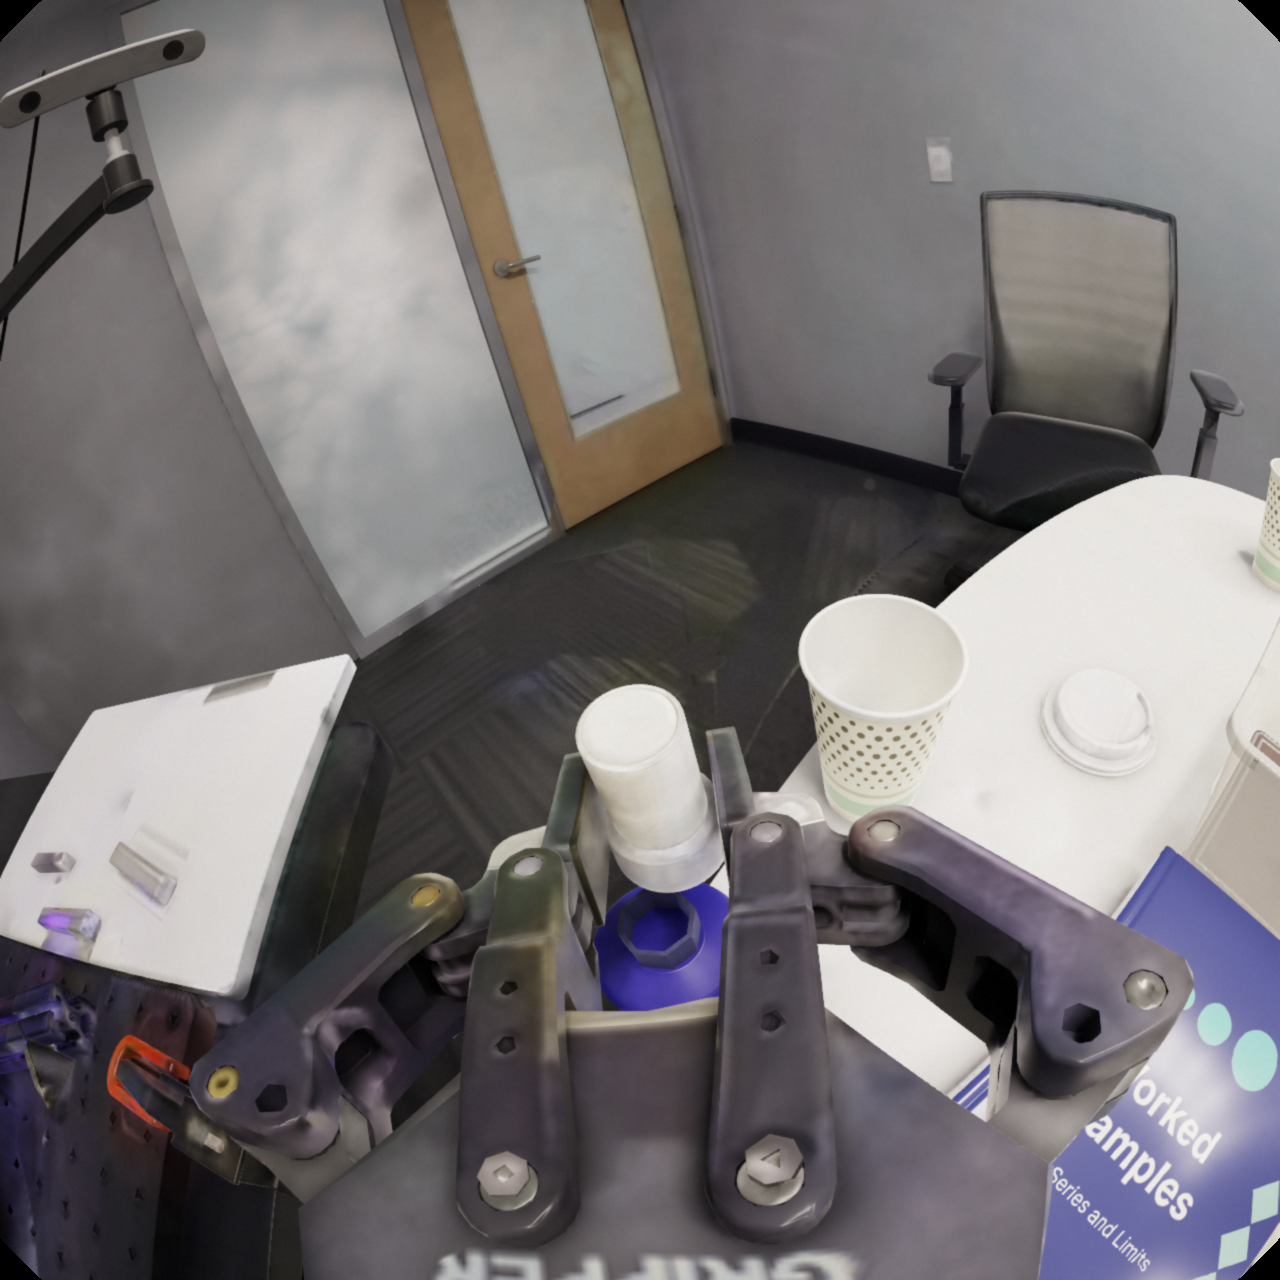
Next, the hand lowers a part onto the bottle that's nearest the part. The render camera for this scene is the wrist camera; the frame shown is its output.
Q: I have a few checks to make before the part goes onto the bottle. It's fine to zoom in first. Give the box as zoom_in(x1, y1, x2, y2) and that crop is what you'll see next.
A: zoom_in(540, 710, 880, 1050)
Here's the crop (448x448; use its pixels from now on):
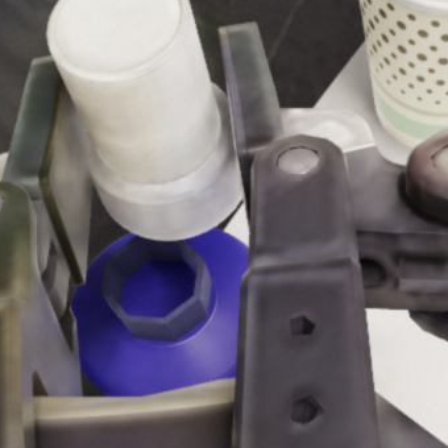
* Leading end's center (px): (173, 173)
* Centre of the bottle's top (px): (152, 277)
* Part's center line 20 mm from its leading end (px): (153, 117)
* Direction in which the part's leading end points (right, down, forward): [0.21, 0.73, 0.65]
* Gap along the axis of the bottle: 30.8 mm
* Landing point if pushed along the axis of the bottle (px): (198, 243)
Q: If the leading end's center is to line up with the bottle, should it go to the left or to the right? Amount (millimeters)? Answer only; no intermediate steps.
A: 12.1 mm left
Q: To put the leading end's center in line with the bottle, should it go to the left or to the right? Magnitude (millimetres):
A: 12.1 mm left
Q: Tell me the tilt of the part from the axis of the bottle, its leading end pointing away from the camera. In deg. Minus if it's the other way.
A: 3
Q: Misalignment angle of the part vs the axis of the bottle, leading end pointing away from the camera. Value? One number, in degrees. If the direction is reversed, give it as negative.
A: 3
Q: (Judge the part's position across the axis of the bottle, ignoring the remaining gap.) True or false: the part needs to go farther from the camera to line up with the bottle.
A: False
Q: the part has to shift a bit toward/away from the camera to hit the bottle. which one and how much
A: toward, 3.5 mm
